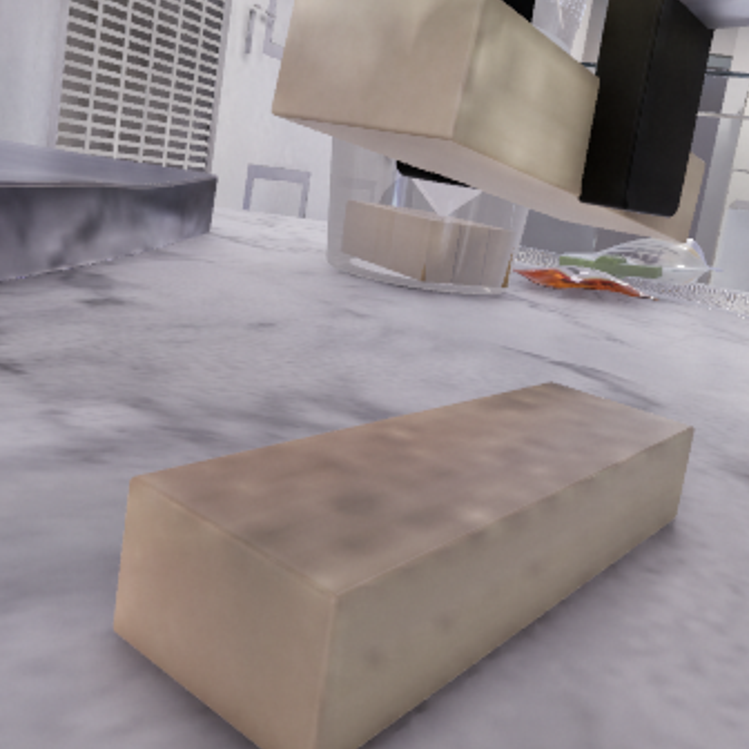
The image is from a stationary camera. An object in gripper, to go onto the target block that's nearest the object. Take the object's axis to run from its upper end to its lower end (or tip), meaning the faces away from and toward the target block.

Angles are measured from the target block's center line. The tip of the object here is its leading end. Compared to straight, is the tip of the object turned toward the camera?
Yes
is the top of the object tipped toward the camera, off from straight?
no
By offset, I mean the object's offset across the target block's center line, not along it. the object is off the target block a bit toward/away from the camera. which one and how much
away, 24.2 mm
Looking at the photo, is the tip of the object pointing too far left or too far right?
It's pointing too far left.
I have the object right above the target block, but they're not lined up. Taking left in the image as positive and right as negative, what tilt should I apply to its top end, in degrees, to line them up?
3°
